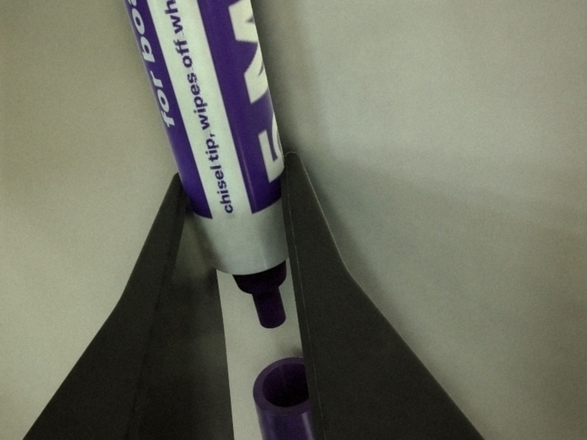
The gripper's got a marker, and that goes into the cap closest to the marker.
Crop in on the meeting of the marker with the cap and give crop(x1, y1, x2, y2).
crop(170, 150, 460, 440)
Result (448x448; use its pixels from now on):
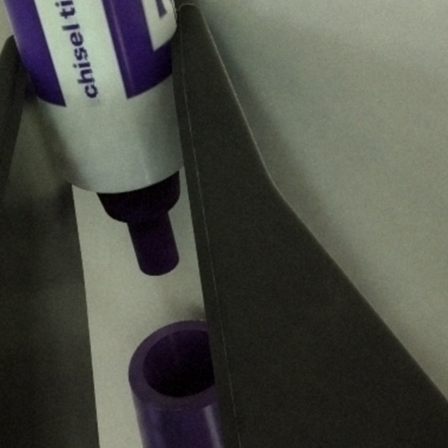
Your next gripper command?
It's lined up and straight, so slide it straight in.
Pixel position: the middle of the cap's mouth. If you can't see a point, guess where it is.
(184, 362)
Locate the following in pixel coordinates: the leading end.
(162, 273)
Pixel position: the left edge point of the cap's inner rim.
(142, 374)
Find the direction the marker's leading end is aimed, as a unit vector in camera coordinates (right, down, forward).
[0.18, 0.82, 0.54]
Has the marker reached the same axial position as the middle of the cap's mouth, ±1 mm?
no
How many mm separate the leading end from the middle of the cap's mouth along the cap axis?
16 mm
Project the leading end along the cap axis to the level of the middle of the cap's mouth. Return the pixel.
(185, 361)
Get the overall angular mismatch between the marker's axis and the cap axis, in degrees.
1°
